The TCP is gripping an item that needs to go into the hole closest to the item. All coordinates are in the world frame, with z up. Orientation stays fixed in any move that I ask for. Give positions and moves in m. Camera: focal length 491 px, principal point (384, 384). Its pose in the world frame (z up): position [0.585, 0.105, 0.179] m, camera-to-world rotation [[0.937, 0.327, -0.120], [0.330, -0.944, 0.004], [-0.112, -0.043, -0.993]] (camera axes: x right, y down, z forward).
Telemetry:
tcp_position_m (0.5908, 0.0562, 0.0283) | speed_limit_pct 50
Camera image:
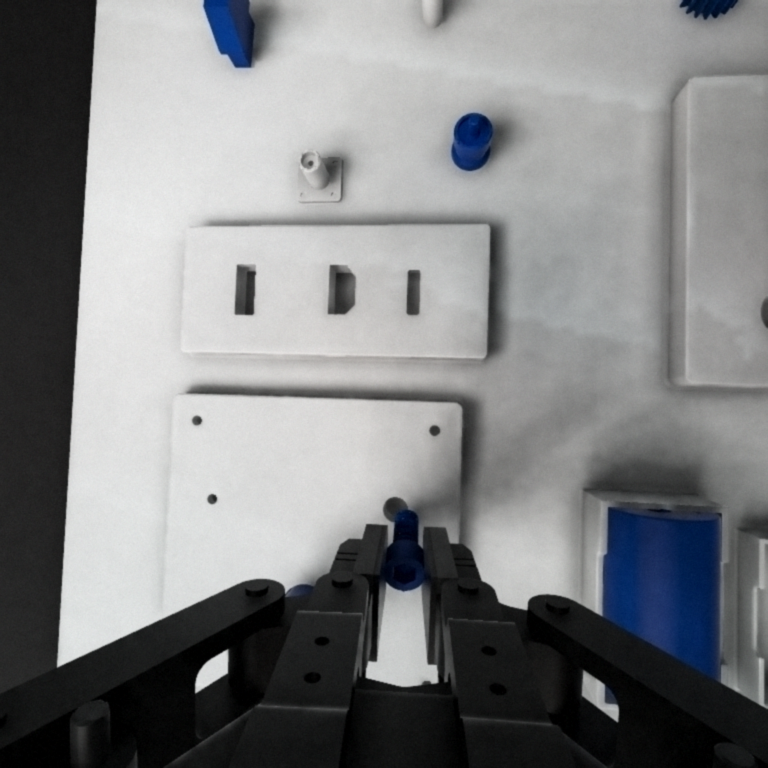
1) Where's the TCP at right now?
(0.5908, 0.0562, 0.0283)

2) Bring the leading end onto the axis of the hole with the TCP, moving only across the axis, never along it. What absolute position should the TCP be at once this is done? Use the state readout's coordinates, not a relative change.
(0.5861, 0.0565, 0.0283)

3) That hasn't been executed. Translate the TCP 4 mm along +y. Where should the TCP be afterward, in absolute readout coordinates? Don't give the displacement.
(0.5908, 0.0602, 0.0283)
